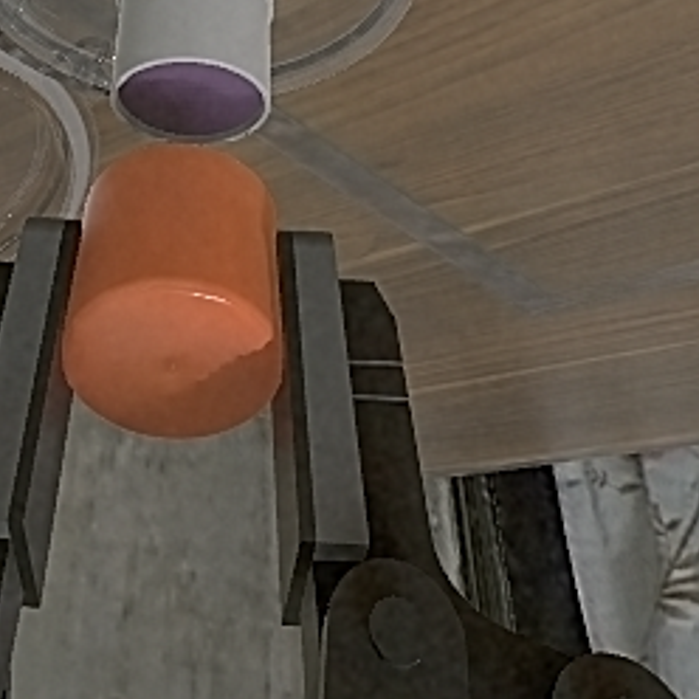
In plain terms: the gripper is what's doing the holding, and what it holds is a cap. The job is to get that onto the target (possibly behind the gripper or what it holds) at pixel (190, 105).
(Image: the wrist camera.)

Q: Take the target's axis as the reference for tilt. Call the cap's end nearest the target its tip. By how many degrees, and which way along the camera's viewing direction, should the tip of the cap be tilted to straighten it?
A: 22° toward the camera
